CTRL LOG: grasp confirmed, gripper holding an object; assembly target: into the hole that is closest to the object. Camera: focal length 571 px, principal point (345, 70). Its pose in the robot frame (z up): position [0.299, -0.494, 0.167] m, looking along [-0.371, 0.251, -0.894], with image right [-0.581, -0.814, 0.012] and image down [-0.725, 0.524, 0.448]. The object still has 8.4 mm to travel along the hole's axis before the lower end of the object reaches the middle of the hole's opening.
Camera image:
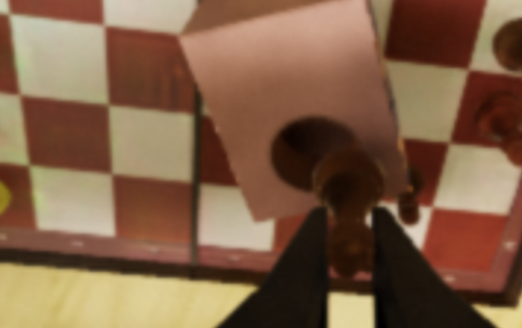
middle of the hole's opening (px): (315, 156)
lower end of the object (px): (349, 177)
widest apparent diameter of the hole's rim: 89 px
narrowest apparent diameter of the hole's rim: 74 px
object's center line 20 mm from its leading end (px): (350, 242)
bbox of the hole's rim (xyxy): [270, 117, 359, 191]
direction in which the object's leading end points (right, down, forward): [-0.01, -0.43, 0.90]
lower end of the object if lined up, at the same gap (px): (314, 178)
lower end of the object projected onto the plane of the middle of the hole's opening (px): (348, 154)
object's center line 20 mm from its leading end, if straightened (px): (351, 243)
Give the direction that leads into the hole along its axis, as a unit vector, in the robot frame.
[0.00, 0.00, -1.00]
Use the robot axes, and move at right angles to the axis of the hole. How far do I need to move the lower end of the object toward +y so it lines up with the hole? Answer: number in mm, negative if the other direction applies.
6.4
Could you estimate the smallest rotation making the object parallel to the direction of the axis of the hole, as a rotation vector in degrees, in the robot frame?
[0, -1, 0]
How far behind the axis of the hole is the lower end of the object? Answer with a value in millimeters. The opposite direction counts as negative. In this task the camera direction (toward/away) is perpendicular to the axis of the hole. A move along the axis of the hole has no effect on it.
-0.4
